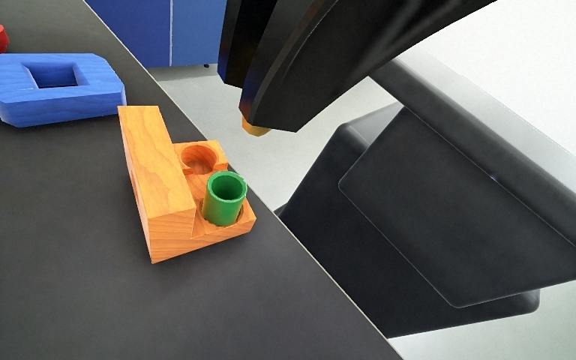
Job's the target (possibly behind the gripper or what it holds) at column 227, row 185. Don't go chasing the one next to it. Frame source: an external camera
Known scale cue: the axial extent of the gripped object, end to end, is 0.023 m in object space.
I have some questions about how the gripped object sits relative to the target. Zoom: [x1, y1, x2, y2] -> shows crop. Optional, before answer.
[190, 90, 310, 210]
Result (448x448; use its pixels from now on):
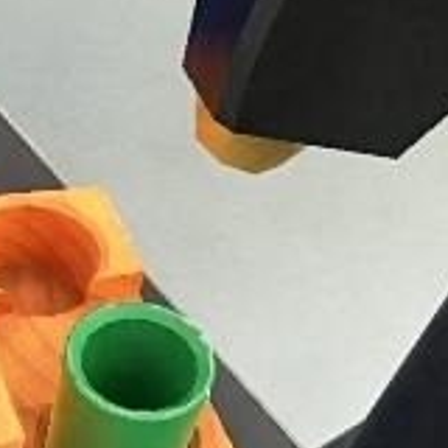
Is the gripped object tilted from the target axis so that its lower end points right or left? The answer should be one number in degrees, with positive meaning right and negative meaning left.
-7
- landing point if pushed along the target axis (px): [163, 365]
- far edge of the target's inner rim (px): [157, 311]
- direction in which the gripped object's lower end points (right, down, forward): [-0.48, 0.63, 0.62]
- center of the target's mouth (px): [142, 357]
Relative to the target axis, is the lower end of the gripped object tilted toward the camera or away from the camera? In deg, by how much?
toward, 4°
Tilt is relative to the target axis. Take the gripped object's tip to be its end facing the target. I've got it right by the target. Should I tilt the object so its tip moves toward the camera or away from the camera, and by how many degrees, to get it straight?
Tip away from the camera, 4°
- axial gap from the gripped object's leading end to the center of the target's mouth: 34.8 mm
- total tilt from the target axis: 9°
